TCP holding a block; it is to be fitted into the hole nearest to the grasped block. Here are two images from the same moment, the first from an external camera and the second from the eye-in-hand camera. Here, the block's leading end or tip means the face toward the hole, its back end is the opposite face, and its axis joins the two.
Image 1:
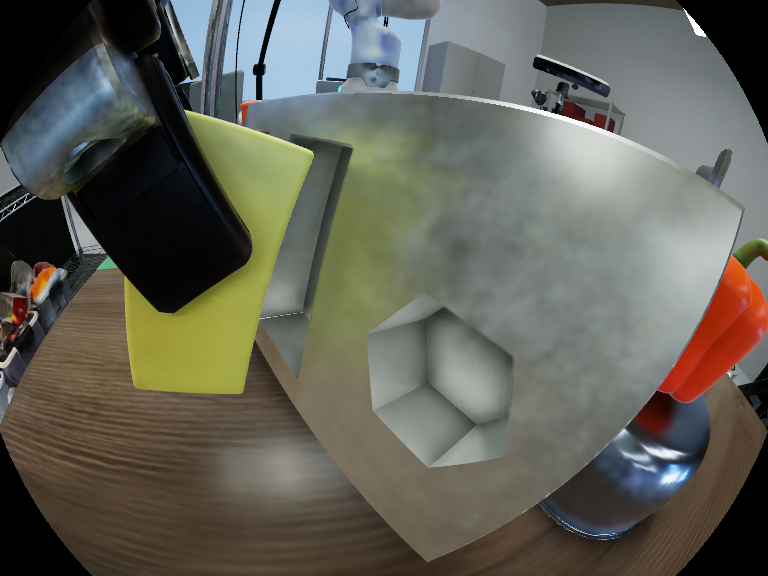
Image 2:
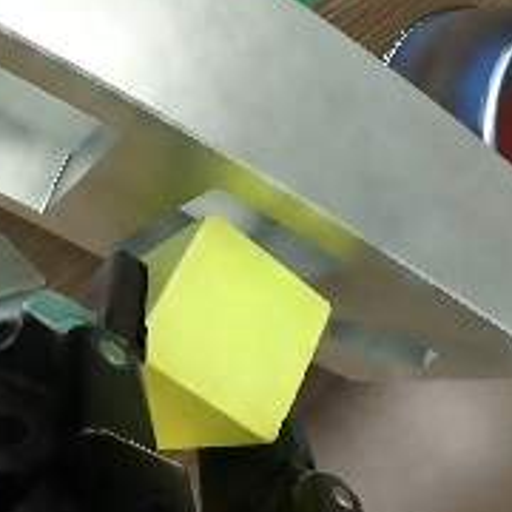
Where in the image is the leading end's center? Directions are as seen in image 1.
(256, 266)
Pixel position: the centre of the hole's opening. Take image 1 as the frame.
(288, 256)
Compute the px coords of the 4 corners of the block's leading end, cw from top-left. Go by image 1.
(283, 143), (318, 152), (244, 396), (230, 326)
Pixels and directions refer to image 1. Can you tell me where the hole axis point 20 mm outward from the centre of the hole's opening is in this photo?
(212, 259)
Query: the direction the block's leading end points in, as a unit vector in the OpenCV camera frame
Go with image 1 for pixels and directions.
[0.75, 0.12, 0.64]
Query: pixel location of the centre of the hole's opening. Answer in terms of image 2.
(214, 255)
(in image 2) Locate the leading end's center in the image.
(196, 294)
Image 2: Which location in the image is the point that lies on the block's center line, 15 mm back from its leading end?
(165, 353)
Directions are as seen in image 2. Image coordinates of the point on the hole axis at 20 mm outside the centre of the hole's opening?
(180, 341)
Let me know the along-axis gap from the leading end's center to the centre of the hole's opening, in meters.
0.0088
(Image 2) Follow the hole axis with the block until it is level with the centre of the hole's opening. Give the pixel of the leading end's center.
(210, 258)
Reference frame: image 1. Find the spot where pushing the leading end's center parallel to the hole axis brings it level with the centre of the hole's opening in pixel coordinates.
(287, 264)
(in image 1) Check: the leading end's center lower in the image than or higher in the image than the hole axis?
Lower
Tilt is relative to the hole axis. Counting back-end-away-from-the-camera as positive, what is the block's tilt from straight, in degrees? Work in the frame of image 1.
5 degrees
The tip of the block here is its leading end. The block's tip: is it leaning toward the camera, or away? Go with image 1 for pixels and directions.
toward
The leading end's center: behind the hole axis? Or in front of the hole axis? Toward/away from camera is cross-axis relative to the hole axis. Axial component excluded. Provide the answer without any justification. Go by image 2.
Behind
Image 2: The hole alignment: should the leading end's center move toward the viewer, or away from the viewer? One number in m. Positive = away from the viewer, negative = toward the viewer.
-0.0023
